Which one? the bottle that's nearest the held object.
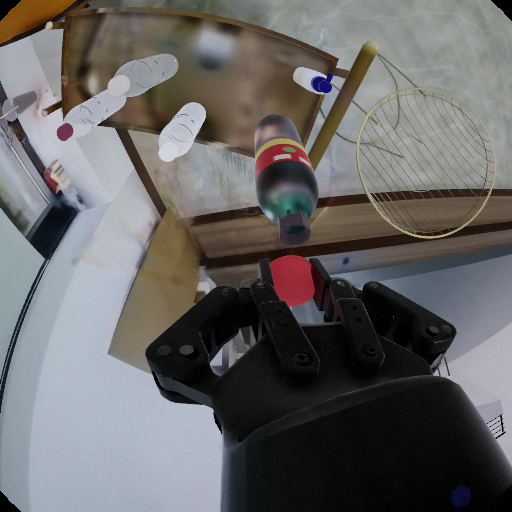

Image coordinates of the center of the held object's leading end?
[288, 271]

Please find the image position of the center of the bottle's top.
[294, 235]

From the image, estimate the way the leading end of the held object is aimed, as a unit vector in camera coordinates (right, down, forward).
[-0.03, -0.72, 0.69]

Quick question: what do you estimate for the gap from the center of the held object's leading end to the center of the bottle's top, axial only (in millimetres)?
34 mm

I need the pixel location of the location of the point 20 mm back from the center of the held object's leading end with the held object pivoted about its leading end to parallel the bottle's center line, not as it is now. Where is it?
[291, 295]

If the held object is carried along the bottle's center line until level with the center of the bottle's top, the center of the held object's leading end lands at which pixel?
[284, 236]

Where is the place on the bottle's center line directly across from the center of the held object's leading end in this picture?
[300, 269]

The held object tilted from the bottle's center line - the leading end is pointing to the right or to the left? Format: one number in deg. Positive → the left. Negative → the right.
1

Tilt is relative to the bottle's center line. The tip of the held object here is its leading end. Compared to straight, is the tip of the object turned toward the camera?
No
